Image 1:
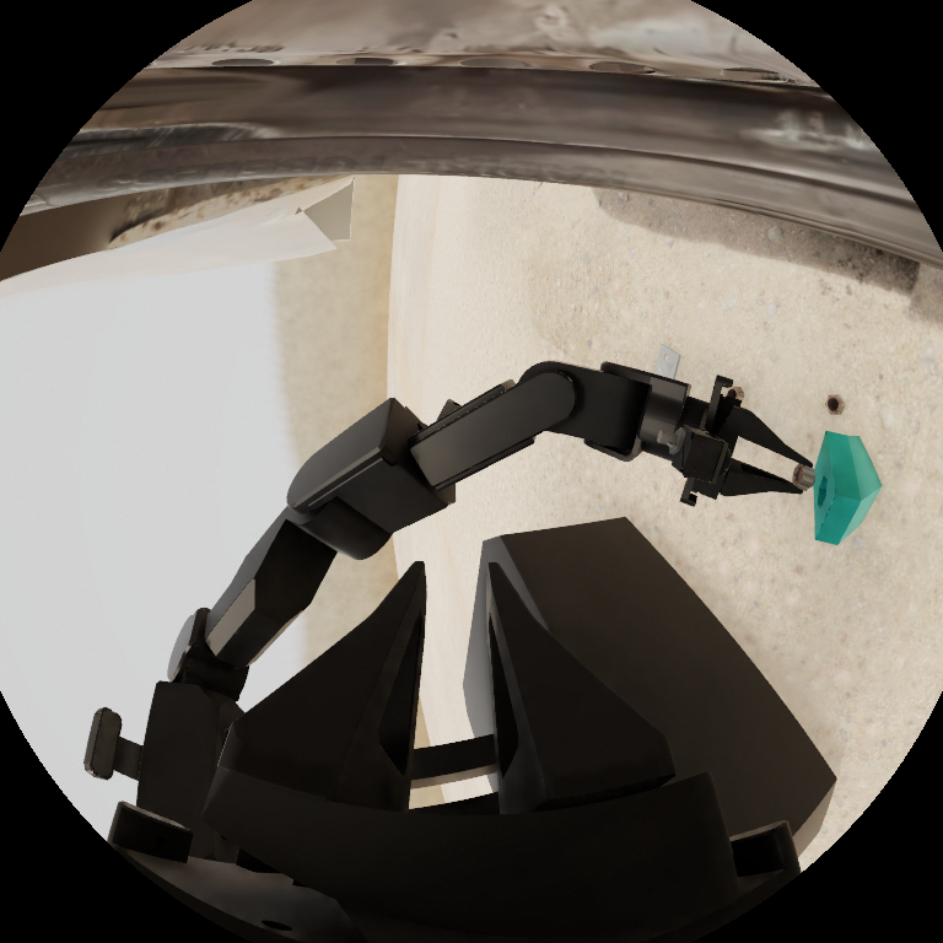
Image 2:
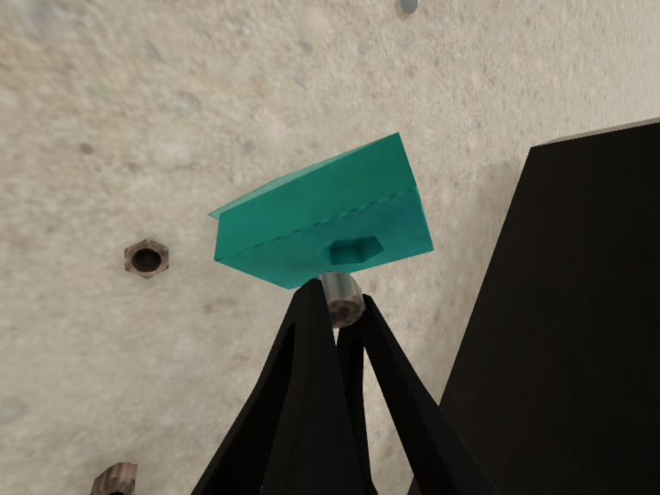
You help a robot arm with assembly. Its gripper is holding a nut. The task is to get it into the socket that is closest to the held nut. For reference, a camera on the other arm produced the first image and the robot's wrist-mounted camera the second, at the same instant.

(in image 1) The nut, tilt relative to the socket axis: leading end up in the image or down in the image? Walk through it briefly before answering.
Leading end at (811, 479)
10 mm back along its center line: (802, 476)
If it were straight, that would be at (801, 477)
The difference has a component of 1.4 px up in the image
At about 1.25 px/mm, that's 1.4 / 1.25 = 1.1 mm
Its back end leans asin(1.1 / 10) = 6° that way, so its leading end points down in the image
=> Down
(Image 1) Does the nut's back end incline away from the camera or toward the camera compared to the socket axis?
Toward
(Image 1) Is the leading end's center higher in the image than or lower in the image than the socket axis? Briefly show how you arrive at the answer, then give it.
Leading end at (811, 479), socket at (822, 492)
Gap along the axis ≈ 10.6 mm
Pushed straight in, it lands at (822, 482)
Its miss has a component of 9.5 px up in the image
Scale that way ≈ 1.26 px/mm
Offset = 9.5 / 1.26 = 7.5 mm
=> Higher
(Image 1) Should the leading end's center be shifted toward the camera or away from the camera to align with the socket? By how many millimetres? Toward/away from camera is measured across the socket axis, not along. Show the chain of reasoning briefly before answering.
Image 1: leading end at (811, 479), socket at (822, 492)
Image 2: leading end at (331, 281), socket at (351, 252)
Let g be the gap along the axis, d the offset away from image 1's camera, and s the offset downward in image 1
s ≈ -7.6 mm
In image 1 it looks 11.9 mm out along the axis: 0.96 g + 0.27 d = 11.9
In image 2 it looks -9.6 mm across the axis (right is positive): -0.53 d + 0.85 s = -9.6
Solving: g = 10.7 mm, d = 5.9 mm
=> 5.9 mm toward
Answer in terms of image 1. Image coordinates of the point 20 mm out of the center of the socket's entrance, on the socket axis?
(801, 487)
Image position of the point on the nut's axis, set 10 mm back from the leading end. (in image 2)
(334, 302)
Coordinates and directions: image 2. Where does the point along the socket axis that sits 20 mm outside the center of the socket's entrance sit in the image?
(358, 300)
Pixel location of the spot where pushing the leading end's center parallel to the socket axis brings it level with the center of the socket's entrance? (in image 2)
(328, 256)
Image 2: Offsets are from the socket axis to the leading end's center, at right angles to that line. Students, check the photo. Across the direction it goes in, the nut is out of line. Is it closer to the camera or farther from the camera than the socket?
Farther
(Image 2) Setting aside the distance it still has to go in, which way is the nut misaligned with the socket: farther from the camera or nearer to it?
Farther
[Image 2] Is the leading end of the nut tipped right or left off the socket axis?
Left
